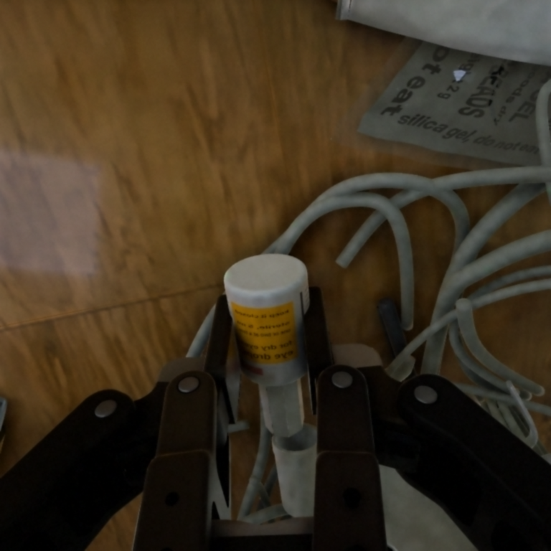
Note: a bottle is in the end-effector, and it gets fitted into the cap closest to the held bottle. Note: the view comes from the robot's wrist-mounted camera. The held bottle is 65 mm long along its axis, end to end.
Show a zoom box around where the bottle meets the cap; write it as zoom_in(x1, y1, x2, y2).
zoom_in(170, 290, 420, 540)
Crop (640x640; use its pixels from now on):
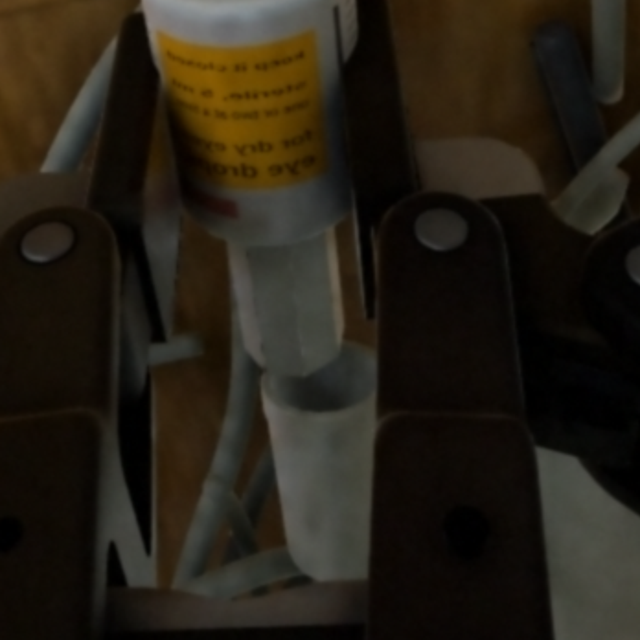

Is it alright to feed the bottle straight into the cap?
No. Tilt the bottle's rear end 15 deg away from the camera, pivoting on its leading end. Move the bottle 3.9 mm right. Then guide it straight in.
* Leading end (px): [294, 336]
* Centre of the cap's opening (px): [325, 376]
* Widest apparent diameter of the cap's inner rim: 109 px
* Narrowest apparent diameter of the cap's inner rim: 67 px
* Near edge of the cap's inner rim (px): [329, 412]
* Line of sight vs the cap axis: 55 deg
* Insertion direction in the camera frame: [0.10, 0.97, 0.23]
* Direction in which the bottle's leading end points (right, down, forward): [0.10, 0.87, 0.47]

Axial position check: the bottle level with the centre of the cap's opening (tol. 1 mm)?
No
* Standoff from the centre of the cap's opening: 7.4 mm
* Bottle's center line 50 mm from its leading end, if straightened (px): [260, 12]
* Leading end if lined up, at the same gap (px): [320, 332]
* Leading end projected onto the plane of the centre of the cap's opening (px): [299, 380]
